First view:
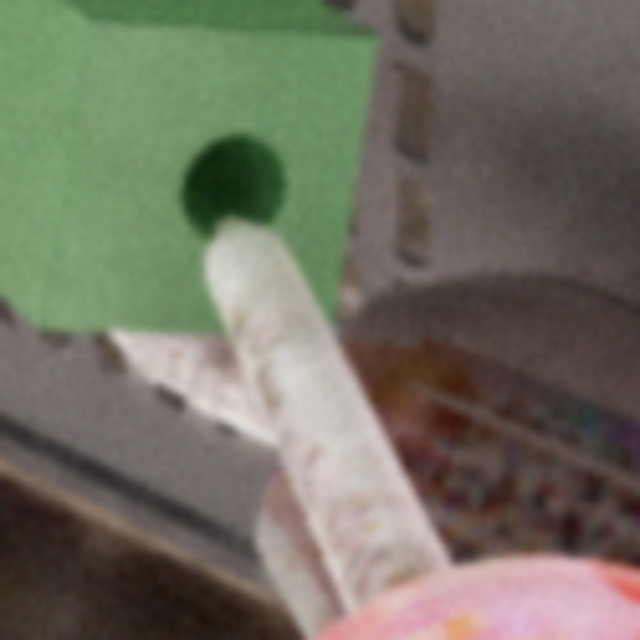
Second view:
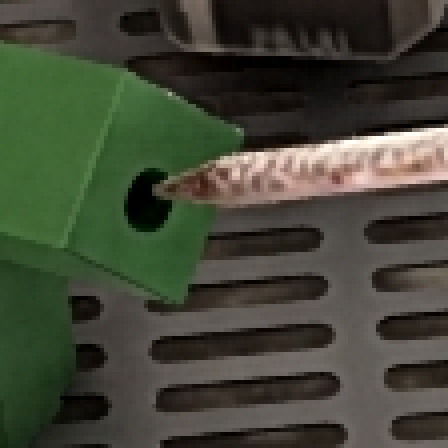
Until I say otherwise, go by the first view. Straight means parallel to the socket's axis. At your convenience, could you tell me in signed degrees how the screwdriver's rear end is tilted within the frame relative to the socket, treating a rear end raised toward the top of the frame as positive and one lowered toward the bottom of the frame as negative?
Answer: +2°
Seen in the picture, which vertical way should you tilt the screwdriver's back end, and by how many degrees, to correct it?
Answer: Down, 2°
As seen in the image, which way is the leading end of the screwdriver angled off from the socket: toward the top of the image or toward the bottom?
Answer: bottom
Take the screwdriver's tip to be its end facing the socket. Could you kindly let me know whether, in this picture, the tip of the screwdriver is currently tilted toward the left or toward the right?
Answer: The tip is tilted toward the right.
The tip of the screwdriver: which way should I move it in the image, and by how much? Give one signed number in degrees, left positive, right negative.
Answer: 17°
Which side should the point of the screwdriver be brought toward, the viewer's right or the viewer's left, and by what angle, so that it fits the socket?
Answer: The viewer's left, 17°
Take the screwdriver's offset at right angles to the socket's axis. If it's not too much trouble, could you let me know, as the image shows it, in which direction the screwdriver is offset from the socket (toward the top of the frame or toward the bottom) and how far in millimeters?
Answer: Toward the bottom of the frame, 1.5 mm
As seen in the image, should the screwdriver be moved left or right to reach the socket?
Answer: Right
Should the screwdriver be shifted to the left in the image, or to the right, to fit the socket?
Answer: It should be shifted to the right.
